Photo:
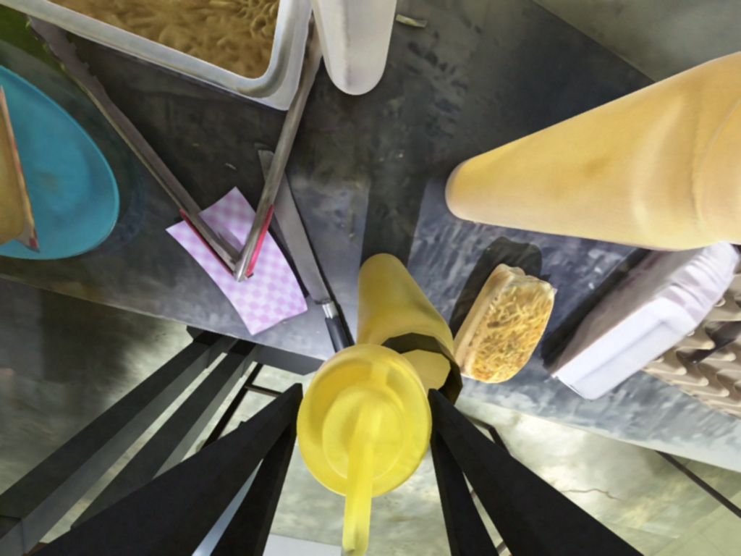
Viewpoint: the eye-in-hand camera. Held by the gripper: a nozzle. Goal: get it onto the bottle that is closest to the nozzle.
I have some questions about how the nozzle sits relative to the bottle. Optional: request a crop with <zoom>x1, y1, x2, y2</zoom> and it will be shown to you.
<zoom>140, 176, 520, 556</zoom>
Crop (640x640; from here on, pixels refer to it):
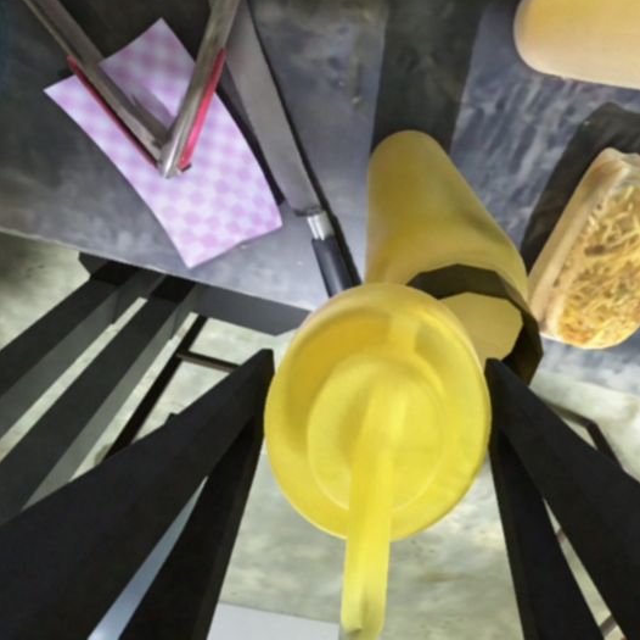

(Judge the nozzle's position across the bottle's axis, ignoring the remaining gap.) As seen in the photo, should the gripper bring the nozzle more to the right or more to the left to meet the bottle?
It should bring it more to the right.

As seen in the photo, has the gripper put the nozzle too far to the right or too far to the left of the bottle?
It has put it too far to the left.

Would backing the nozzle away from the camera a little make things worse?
No

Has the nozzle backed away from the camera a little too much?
No

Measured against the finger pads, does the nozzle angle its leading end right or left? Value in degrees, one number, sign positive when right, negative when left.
1

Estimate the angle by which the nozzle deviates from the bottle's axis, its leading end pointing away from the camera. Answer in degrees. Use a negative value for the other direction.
18

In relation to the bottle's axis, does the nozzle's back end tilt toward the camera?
Yes

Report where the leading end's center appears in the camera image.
[379, 384]

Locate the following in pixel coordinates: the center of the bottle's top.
[464, 358]

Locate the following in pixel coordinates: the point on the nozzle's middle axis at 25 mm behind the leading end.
[374, 455]

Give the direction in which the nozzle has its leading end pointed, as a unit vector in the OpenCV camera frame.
[0.02, 0.00, 1.00]

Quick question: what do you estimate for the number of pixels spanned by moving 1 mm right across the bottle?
3.2

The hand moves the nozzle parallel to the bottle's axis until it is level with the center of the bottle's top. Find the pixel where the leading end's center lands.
[378, 348]

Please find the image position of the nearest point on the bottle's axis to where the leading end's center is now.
[475, 394]
